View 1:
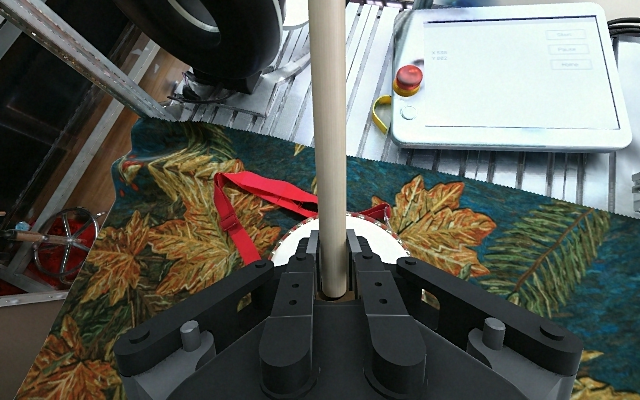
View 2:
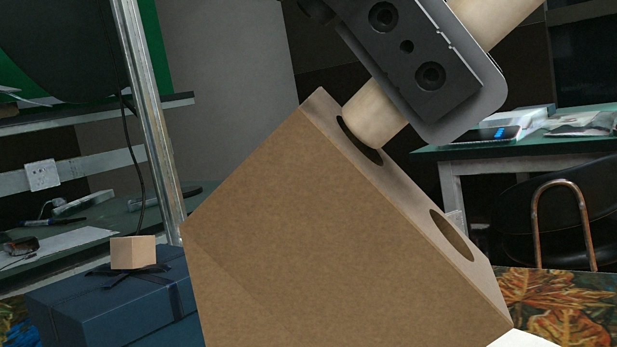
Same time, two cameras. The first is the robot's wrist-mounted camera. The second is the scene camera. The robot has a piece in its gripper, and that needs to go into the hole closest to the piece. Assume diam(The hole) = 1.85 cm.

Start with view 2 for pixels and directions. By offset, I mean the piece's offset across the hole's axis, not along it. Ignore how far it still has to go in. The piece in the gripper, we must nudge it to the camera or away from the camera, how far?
Away from the camera, 2 mm.
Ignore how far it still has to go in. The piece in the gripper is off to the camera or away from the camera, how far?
To the camera, 2 mm.
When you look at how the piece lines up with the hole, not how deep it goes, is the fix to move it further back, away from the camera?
Yes
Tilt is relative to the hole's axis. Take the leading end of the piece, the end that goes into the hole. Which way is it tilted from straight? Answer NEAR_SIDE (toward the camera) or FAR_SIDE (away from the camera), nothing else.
FAR_SIDE
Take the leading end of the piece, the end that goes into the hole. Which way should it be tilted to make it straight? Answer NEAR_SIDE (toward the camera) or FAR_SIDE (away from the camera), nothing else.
NEAR_SIDE
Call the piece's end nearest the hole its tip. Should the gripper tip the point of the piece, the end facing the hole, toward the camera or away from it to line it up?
Toward the camera
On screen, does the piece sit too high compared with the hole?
Yes
